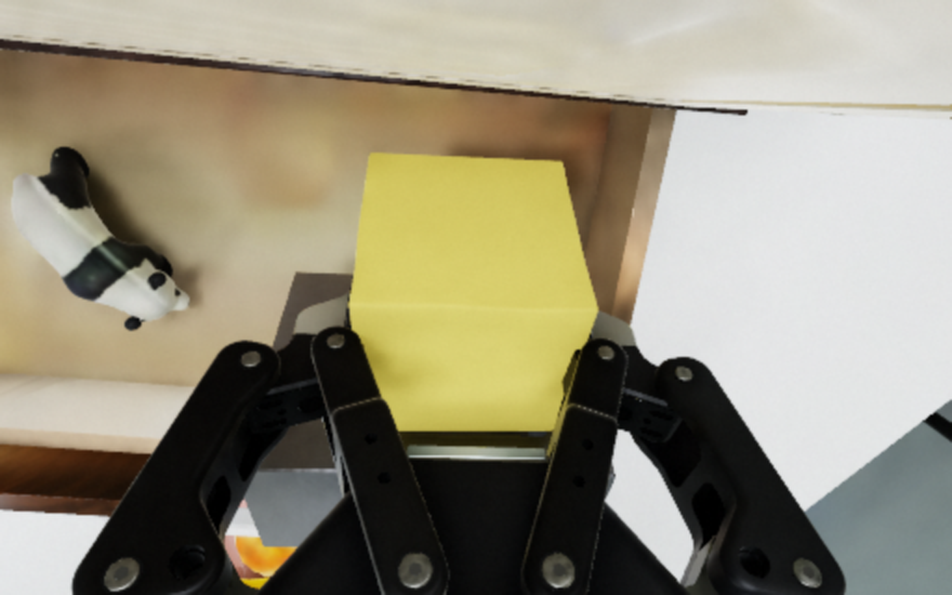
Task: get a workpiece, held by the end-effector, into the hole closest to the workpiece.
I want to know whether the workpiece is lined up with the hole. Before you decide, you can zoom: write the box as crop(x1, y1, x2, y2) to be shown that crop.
crop(200, 110, 580, 490)
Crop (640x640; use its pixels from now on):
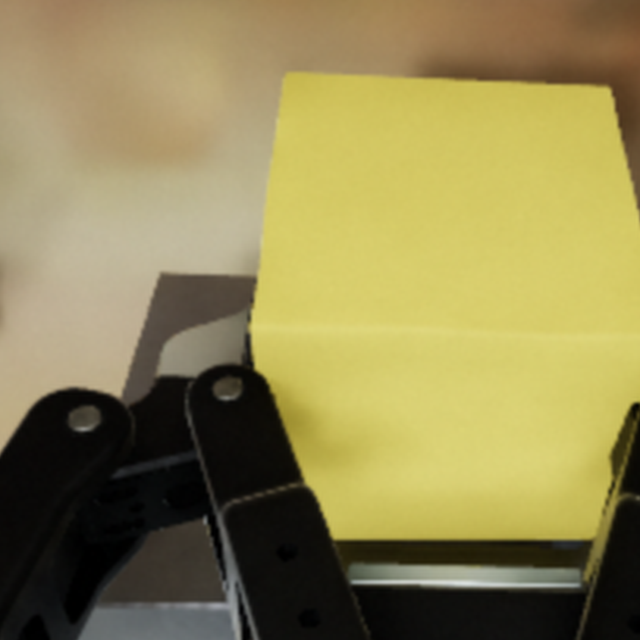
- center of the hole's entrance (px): (420, 417)
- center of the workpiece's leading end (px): (433, 410)
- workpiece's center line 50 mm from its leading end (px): (451, 235)
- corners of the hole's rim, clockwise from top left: (288, 310), (553, 319), (584, 548), (250, 541)
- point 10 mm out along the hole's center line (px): (422, 384)
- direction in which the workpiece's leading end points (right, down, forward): [-0.08, 0.66, 0.74]
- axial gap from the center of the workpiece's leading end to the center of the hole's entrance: 3 mm
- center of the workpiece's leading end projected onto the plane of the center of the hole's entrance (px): (432, 419)
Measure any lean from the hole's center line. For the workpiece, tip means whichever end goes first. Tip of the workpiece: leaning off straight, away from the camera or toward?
Away
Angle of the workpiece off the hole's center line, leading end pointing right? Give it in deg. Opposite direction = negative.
-1
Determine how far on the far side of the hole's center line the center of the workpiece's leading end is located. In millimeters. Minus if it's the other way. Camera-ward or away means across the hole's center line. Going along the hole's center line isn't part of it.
0
